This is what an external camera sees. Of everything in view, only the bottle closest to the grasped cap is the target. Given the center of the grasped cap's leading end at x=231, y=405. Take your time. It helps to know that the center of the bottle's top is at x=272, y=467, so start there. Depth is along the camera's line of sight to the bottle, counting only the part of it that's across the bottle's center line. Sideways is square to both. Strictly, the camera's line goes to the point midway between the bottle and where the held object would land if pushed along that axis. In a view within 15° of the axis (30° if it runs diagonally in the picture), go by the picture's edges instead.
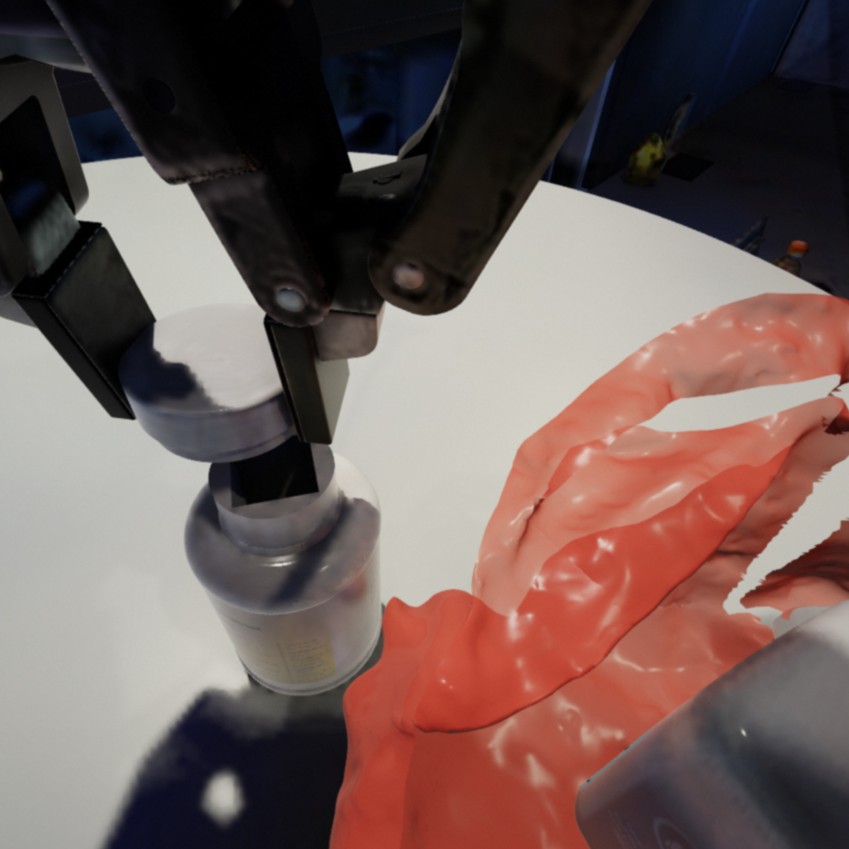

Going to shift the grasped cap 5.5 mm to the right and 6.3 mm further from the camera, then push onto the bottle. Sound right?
Not yet. That move goes the wrong way. Move the grasped cap 5.5 mm to the right and 6.3 mm nearer to the camera. Then slide it straight on.
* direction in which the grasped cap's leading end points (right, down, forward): [-0.04, 0.69, 0.72]
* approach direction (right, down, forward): [-0.03, 0.68, 0.73]
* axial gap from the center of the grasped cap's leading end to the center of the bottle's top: 17.9 mm
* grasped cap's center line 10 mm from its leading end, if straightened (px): x=222, y=372
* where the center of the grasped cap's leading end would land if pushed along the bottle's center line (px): x=246, y=456
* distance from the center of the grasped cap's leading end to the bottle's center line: 8.3 mm
